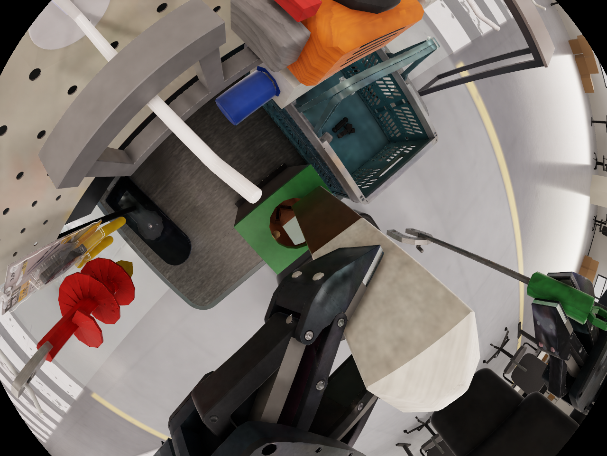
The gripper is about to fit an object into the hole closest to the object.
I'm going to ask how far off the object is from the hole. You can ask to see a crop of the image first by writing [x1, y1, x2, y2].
[230, 110, 390, 270]
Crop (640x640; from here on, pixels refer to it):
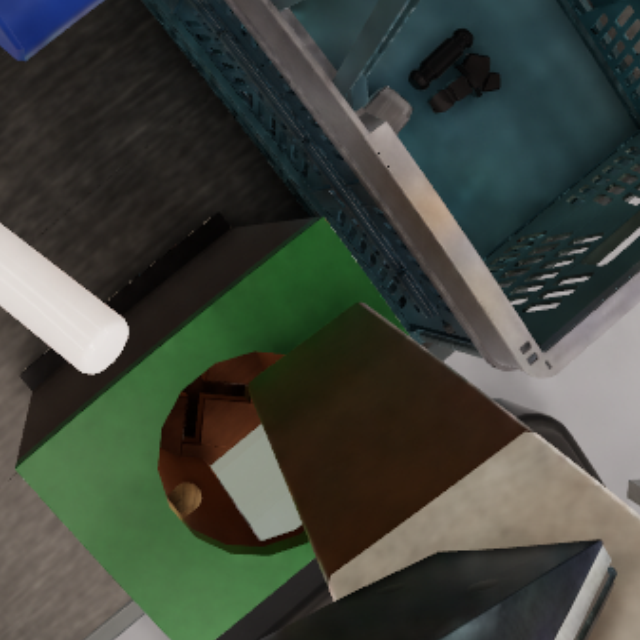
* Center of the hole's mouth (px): [262, 456]
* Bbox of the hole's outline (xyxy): [157, 351, 362, 555]
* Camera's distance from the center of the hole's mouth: 29.9 cm
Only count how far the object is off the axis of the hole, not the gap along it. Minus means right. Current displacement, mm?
-22 mm
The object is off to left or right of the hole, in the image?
Right
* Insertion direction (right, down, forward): [-0.24, -0.23, 0.94]
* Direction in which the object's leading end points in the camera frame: [-0.15, -0.33, 0.93]
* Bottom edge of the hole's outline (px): [262, 557]
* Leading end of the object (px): [340, 392]
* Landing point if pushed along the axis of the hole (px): [329, 386]
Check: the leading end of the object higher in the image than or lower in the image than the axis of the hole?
Higher
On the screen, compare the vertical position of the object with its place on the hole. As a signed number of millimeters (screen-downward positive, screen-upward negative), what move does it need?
+22 mm
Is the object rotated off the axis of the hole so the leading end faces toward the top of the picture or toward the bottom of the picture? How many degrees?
6° up
